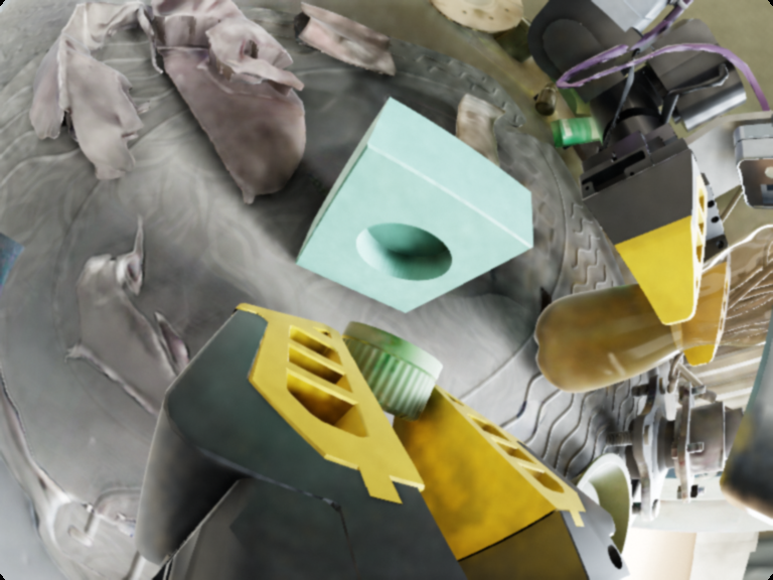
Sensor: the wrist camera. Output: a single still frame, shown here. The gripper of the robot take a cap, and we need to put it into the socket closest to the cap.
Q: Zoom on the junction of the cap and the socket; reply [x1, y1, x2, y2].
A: [220, 120, 530, 430]
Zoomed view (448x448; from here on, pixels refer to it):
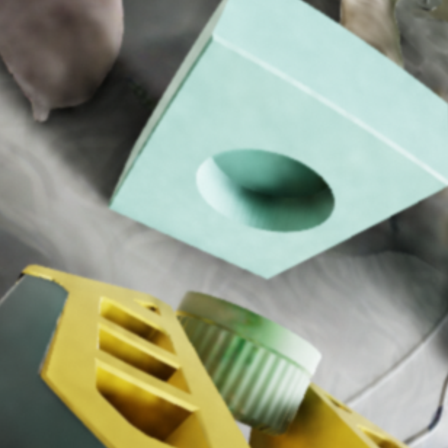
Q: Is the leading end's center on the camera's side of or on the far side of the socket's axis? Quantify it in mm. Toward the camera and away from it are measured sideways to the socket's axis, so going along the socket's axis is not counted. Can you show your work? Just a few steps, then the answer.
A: Leading end at (251, 327), socket at (264, 195)
Gap along the axis ≈ 28.6 mm
Pushed straight in, it lands at (280, 203)
Its miss has a component of 4.0 px away from the camera
Scale that way ≈ 2.52 px/mm
Offset = 4.0 / 2.52 = 1.6 mm
Answer: 1.6 mm to the far side
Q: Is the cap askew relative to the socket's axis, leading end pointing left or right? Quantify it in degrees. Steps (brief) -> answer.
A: Leading end at (251, 327)
10 mm back along its center line: (228, 374)
If it were straight, that would be at (239, 377)
The difference has a component of 10.8 px left
At about 5.4 px/mm, that's 10.8 / 5.4 = 2.0 mm
Its back end leans asin(2.0 / 10) = 12° that way, so its leading end points right
Answer: 12° right
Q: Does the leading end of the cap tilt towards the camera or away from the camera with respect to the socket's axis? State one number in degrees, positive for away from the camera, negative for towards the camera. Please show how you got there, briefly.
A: If it were straight, the cap would be seen about 73° from end-on
It's seen about 80° from end-on
Its back end leans 80 - 73 = 7° away from the camera, so its leading end points towards the camera
Answer: -7
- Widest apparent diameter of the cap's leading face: 150 px
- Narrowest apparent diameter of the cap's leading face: 25 px
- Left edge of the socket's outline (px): (196, 179)
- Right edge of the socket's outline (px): (332, 211)
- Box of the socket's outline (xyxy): [196, 148, 334, 232]
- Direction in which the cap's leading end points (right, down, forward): [0.43, -0.85, 0.31]
